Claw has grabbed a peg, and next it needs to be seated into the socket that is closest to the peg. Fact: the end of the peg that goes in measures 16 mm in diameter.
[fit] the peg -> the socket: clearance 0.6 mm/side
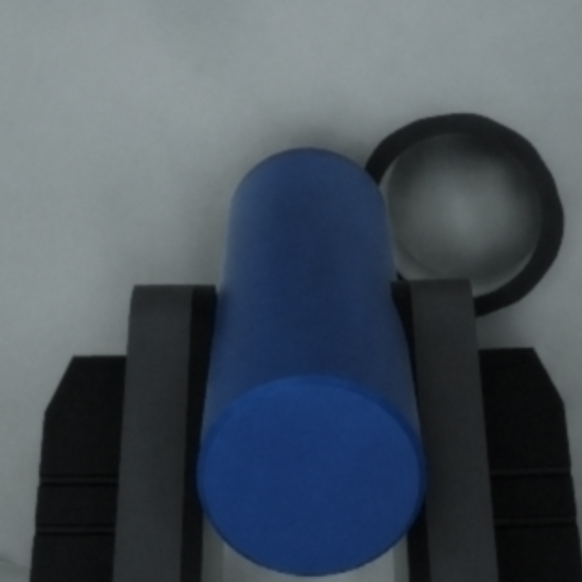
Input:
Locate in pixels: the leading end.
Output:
(307, 222)

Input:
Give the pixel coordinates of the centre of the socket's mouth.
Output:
(456, 216)

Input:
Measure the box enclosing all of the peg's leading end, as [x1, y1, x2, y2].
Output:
[228, 145, 387, 295]

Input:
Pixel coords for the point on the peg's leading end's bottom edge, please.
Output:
(307, 295)

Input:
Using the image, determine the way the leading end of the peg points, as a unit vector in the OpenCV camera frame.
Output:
[0.00, -0.38, 0.93]

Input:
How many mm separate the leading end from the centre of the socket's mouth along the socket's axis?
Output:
Unclear from nearly end-on: probably 0 to 14 mm. A side view would help.

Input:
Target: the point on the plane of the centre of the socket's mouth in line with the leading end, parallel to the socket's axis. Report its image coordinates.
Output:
(326, 204)

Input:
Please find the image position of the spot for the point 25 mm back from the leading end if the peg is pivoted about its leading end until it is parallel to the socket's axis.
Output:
(238, 286)

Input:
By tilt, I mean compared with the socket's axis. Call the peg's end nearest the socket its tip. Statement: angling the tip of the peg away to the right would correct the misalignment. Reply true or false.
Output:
true

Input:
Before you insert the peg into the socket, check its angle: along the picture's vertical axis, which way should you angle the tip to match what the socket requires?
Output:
Down
